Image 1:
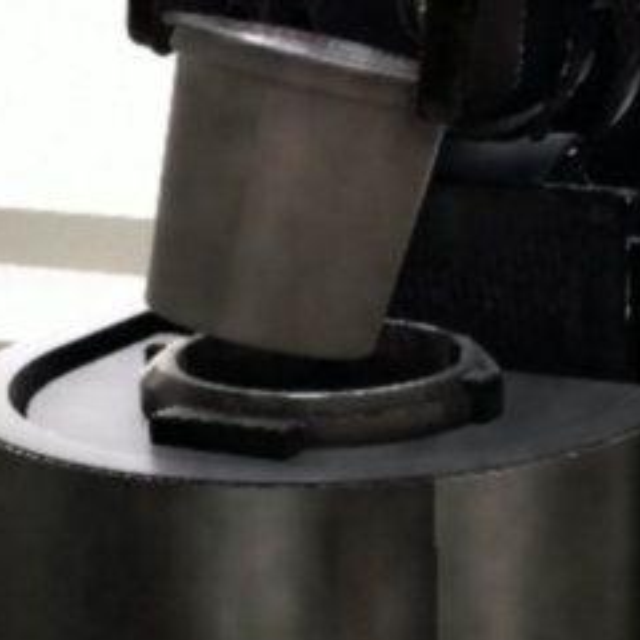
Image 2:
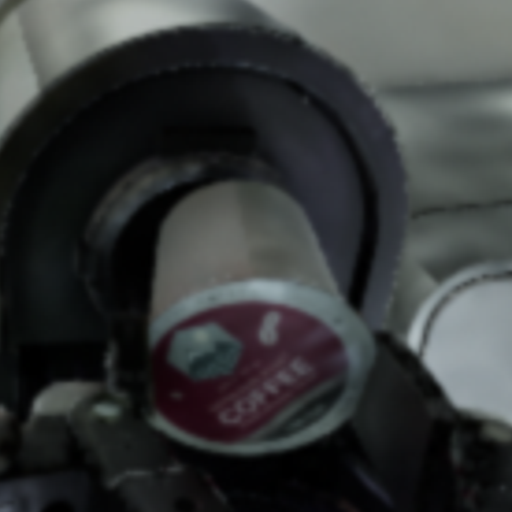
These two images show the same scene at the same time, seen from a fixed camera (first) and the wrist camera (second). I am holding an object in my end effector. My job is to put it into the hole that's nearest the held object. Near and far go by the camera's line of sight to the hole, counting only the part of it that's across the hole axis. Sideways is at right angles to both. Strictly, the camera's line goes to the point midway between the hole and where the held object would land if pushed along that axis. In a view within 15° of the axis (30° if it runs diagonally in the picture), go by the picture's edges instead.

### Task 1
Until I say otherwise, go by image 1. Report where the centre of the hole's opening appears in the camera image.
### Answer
x=318, y=354

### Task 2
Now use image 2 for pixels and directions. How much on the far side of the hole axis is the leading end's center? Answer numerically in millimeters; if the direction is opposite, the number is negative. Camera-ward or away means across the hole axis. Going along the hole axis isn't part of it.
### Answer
-3.6

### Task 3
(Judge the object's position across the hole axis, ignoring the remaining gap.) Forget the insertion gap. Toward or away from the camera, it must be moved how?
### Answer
Away from the camera

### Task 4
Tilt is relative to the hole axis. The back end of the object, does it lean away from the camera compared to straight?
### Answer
Yes

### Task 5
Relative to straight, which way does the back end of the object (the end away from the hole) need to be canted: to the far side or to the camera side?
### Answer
Camera side

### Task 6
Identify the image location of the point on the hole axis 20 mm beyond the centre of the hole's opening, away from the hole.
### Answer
x=221, y=303

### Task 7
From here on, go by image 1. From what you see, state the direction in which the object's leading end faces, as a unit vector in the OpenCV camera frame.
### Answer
[-0.22, 0.95, 0.24]

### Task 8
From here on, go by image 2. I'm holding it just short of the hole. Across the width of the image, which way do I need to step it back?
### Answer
To the left.

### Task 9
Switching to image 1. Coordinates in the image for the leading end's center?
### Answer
x=258, y=327

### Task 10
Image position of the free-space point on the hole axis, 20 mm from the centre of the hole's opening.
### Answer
x=315, y=231

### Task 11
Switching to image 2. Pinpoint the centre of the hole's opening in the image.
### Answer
x=199, y=262

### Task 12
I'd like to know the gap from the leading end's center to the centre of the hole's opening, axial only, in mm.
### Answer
5.7 mm

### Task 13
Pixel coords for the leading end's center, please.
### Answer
x=234, y=243

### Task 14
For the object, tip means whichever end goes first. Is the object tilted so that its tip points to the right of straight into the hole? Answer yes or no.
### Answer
yes

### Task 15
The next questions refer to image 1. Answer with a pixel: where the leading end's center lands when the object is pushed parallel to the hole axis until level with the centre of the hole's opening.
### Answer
x=259, y=362

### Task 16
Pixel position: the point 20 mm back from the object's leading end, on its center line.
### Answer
x=285, y=204

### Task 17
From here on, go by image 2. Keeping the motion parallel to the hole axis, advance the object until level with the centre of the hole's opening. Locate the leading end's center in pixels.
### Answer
x=227, y=232

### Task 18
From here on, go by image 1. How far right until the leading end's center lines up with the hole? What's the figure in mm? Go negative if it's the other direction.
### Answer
+9.5

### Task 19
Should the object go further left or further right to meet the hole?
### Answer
right

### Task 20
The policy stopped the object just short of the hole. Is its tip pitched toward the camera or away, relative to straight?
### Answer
Its tip is pitched toward the camera.

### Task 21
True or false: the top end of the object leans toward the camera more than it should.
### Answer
False
